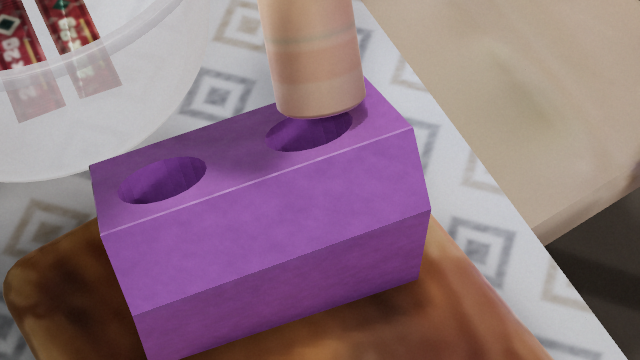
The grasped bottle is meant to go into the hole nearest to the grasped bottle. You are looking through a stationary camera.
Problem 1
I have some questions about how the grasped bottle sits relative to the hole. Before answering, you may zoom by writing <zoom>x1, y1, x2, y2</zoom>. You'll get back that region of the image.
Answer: <zoom>200, 0, 450, 250</zoom>
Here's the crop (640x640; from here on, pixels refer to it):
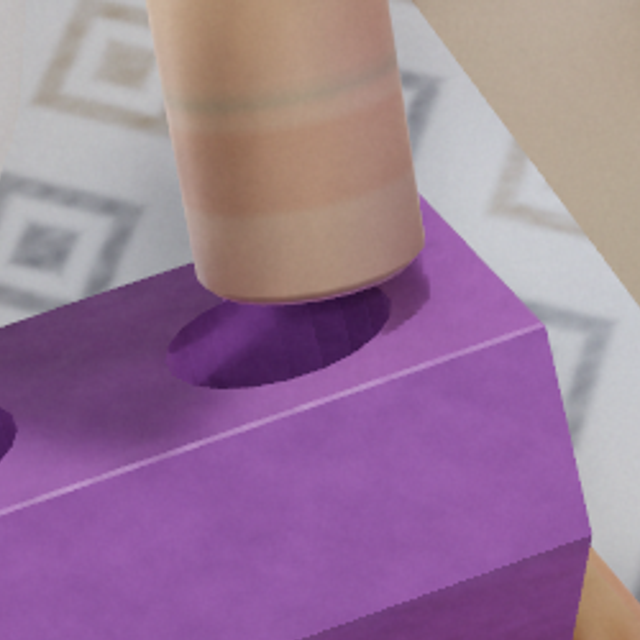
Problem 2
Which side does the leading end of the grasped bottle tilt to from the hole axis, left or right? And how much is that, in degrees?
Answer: Left, 5°
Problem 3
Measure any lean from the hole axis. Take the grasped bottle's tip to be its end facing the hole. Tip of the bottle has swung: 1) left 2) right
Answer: 1
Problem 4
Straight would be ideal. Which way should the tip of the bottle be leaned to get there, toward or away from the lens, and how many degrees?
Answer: Away from the lens, 7°
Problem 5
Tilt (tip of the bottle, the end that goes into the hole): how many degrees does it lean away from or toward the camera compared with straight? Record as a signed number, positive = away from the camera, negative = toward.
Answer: -7°
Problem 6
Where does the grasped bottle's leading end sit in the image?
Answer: (313, 271)
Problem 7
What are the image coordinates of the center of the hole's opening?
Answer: (277, 331)
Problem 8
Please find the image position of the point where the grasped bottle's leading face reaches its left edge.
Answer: (205, 291)
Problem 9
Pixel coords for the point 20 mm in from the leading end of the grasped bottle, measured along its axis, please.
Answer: (293, 151)
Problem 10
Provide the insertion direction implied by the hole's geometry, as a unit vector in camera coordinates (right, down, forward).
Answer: [0.24, 0.86, 0.46]
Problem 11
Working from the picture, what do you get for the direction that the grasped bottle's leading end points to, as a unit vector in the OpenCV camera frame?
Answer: [0.16, 0.92, 0.35]
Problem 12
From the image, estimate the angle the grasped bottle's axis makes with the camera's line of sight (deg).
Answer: 73°
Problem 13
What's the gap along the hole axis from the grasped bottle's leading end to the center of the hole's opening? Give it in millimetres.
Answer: 8.4 mm
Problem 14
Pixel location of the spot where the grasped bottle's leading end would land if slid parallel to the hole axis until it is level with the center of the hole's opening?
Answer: (325, 318)
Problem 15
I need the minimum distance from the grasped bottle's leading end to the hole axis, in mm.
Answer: 8.1 mm
